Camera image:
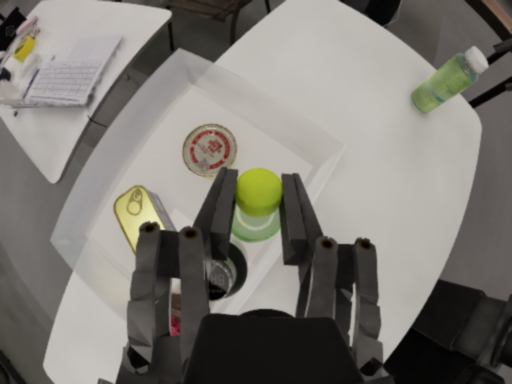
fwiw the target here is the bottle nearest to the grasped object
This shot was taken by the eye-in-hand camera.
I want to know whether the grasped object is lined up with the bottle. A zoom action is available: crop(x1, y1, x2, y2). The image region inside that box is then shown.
crop(220, 160, 320, 260)
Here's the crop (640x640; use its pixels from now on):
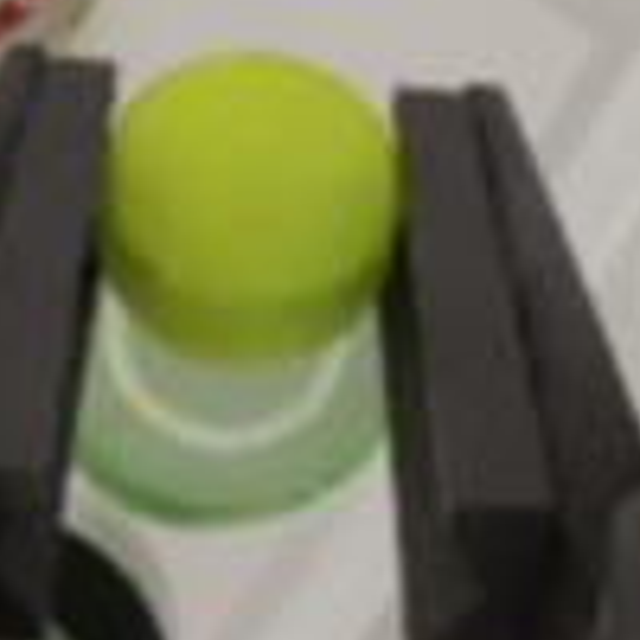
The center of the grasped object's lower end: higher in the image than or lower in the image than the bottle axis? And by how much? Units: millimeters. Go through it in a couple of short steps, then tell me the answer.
Lower end at [244, 235], bottle at [230, 321]
Gap along the axis ≈ 18.7 mm
Pushed straight on, it lands at [239, 250]
Its miss has a component of 70.5 px up in the image
Scale that way ≈ 8.57 px/mm
Offset = 70.5 / 8.57 = 8.2 mm
Answer: higher, 8.2 mm
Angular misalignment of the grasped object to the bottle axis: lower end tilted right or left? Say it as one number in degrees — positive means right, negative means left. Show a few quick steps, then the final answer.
Lower end at [244, 235]
10 mm back along its center line: [250, 186]
If it were straight, that would be at [247, 225]
The difference has a component of 3.8 px right
At about 10.26 px/mm, that's 3.8 / 10.26 = 0.4 mm
Its tail end leans asin(0.4 / 10) = 2° that way, so its lower end points left
Answer: -2
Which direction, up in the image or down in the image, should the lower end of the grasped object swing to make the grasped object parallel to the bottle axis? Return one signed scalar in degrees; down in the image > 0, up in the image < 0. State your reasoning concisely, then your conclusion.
Lower end at [244, 235]
10 mm back along its center line: [250, 186]
If it were straight, that would be at [247, 225]
The difference has a component of 40.2 px up in the image
At about 10.19 px/mm, that's 40.2 / 10.19 = 3.9 mm
Its tail end leans asin(3.9 / 10) = 23° that way, so its lower end points down in the image
Answer: -23
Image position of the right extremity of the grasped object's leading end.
[389, 238]
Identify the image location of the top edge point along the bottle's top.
[230, 210]
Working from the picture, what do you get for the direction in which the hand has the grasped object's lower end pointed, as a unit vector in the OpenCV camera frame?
[-0.06, 0.50, 0.86]
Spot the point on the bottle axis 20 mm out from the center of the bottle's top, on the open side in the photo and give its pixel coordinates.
[234, 314]
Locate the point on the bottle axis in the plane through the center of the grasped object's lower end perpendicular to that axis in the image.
[234, 314]
